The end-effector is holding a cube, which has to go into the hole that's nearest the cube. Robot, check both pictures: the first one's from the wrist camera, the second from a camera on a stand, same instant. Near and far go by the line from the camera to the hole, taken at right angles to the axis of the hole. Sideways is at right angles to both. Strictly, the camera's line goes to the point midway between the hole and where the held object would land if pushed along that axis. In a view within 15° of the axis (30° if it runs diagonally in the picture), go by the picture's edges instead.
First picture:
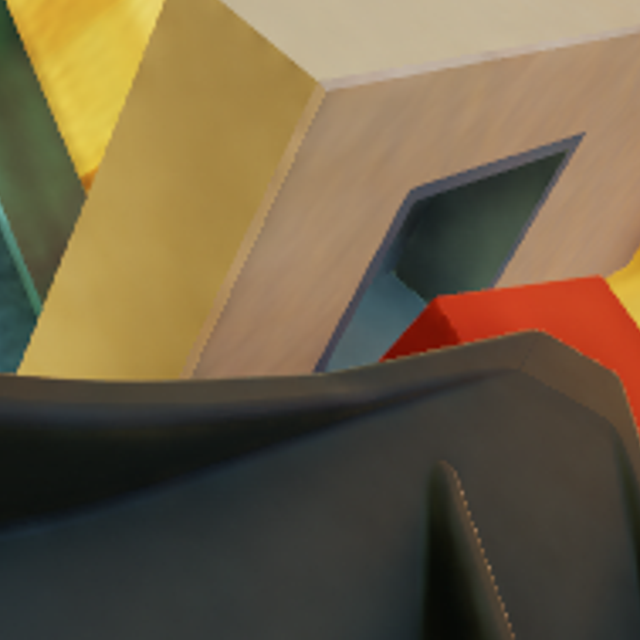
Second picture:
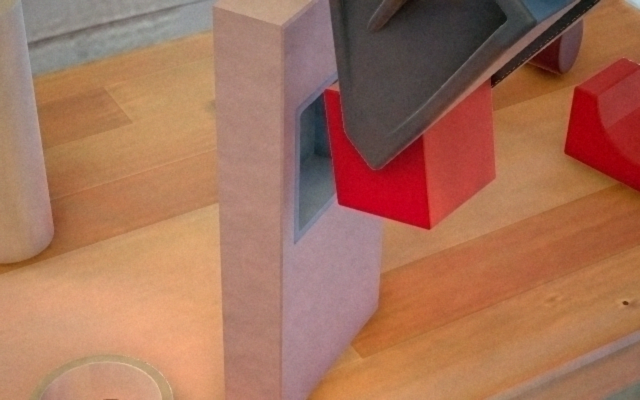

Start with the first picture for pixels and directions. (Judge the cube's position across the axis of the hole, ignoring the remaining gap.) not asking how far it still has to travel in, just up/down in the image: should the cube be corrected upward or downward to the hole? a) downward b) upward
b

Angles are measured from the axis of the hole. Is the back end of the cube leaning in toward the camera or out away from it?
toward

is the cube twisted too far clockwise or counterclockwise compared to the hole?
clockwise

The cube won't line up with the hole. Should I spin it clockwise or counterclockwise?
Spin it 2° counterclockwise.

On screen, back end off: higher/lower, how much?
Lower, 14°

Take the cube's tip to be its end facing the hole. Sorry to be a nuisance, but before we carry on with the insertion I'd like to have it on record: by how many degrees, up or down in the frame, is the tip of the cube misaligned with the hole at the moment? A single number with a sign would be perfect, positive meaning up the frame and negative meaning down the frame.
+14°

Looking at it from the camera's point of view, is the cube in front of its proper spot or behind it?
front

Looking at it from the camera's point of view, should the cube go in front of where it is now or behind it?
behind
